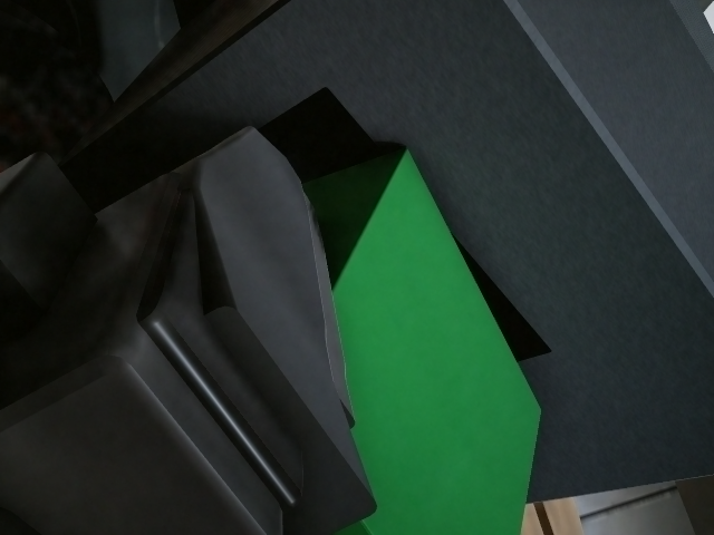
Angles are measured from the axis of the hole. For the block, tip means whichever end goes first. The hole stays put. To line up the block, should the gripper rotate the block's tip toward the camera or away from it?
Rotate the tip 8° toward the camera.
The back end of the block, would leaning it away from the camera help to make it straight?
Yes
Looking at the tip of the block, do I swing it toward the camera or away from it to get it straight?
Toward
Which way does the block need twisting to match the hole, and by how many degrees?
Counterclockwise, 10°
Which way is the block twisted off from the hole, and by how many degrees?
Clockwise, 10°
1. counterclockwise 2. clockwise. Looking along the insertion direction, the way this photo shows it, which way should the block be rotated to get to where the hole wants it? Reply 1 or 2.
1
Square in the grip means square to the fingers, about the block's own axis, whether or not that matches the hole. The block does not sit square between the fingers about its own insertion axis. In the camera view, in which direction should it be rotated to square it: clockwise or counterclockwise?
Counterclockwise
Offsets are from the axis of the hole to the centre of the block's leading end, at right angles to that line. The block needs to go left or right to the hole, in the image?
Left
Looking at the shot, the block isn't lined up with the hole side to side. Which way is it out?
Right
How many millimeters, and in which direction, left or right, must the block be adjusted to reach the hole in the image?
5.2 mm, left
